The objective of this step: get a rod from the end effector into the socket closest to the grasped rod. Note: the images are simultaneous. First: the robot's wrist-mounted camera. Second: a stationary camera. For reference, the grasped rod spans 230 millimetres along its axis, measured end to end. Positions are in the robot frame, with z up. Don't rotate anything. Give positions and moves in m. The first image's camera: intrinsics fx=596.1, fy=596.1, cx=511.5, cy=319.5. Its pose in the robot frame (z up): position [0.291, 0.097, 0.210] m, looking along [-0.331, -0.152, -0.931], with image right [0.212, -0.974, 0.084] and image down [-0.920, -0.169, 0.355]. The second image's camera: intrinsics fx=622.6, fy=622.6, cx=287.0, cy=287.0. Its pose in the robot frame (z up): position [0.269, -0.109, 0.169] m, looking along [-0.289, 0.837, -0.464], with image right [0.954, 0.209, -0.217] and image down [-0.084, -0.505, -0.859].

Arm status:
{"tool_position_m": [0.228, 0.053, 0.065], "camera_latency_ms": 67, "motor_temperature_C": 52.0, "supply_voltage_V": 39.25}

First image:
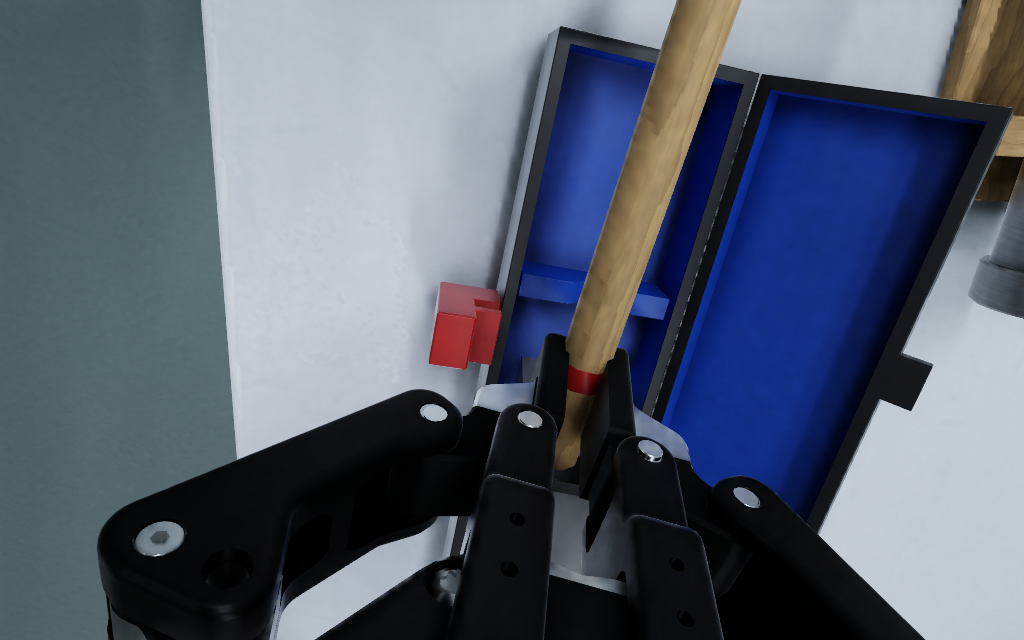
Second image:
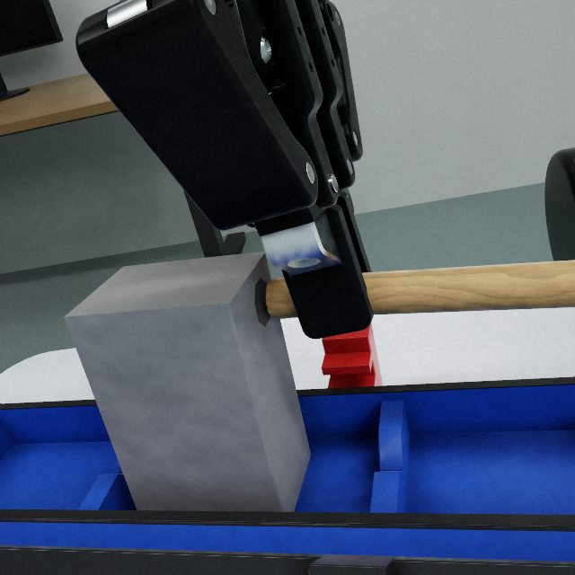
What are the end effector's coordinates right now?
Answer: [0.228, 0.053, 0.065]

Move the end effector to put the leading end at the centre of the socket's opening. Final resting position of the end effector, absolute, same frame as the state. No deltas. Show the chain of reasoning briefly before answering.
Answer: Now at [0.228, 0.053, 0.065]
Move by [-0.001, -0.005, 0.002]
x: 0.228 - 0.001 = 0.227
y: 0.053 - 0.005 = 0.048
z: 0.065 + 0.002 = 0.067
Final answer: [0.227, 0.048, 0.067]
